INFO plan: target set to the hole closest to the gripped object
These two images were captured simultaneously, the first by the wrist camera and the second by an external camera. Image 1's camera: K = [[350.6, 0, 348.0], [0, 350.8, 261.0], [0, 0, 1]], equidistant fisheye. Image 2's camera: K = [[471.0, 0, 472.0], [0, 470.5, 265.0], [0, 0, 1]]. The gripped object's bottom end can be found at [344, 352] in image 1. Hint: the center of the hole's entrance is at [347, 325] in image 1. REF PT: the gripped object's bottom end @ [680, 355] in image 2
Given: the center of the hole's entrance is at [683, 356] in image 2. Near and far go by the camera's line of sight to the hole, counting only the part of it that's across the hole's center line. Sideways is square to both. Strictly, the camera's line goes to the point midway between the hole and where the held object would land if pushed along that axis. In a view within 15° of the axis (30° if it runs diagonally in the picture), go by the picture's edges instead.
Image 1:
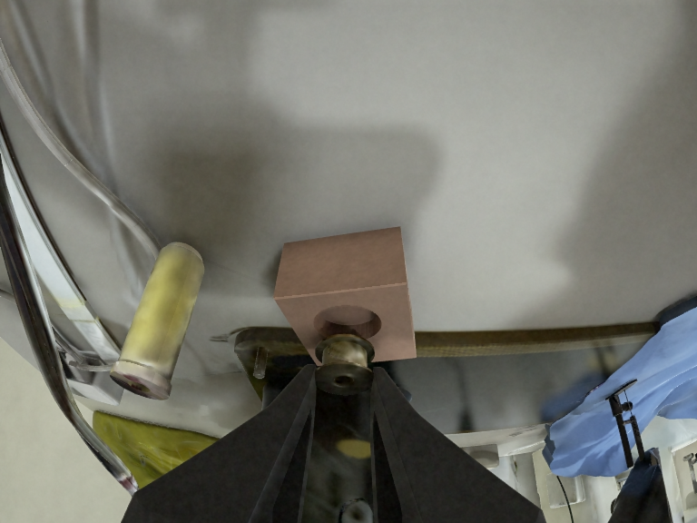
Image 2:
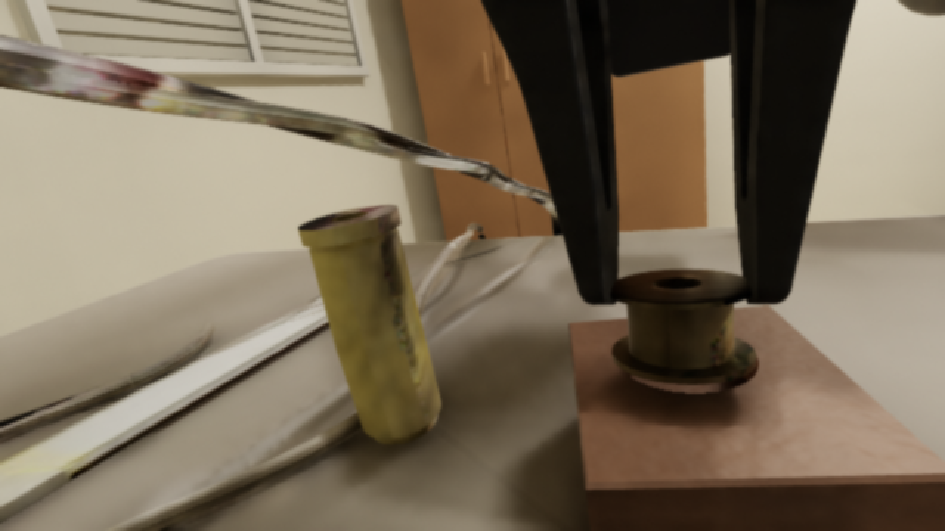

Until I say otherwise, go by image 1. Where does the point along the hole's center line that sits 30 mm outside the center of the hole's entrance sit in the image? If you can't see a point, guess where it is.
[344, 412]
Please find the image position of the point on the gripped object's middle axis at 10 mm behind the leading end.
[344, 376]
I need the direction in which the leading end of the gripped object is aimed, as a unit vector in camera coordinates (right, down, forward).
[0.02, -0.65, 0.76]
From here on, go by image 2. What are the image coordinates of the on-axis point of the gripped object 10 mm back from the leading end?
[677, 294]
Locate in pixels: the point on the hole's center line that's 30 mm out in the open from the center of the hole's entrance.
[677, 187]
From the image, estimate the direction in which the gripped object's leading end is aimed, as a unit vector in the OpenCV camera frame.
[0.12, 0.98, 0.18]
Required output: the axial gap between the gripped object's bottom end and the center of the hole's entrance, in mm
5 mm
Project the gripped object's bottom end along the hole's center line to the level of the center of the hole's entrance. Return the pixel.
[681, 385]
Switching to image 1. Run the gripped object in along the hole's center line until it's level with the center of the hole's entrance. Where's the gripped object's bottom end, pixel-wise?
[345, 338]
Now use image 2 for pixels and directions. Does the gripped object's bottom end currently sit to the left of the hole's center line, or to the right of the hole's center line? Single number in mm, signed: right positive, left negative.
-1
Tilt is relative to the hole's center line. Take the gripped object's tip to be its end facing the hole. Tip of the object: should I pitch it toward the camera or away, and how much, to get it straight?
Away, 7°
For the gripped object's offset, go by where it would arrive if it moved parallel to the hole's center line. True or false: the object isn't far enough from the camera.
True
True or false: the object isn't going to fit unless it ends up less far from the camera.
False
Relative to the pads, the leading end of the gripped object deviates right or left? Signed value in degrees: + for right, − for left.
0
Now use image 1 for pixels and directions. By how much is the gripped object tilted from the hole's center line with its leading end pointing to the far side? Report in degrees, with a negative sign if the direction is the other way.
7
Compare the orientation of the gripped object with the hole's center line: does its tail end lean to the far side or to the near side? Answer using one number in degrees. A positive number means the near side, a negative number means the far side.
7
